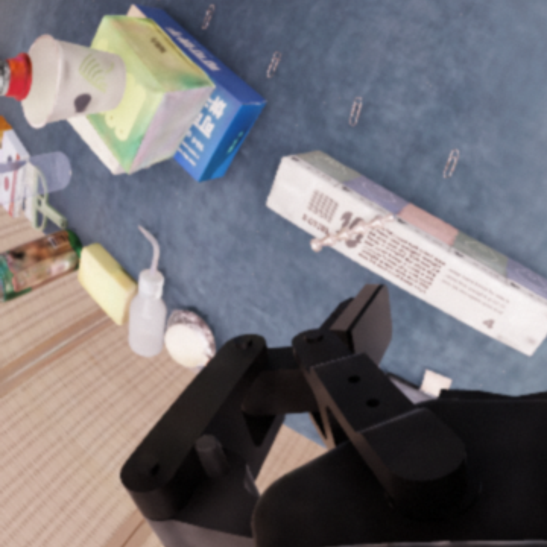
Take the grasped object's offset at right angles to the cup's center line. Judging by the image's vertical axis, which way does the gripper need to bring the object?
Down
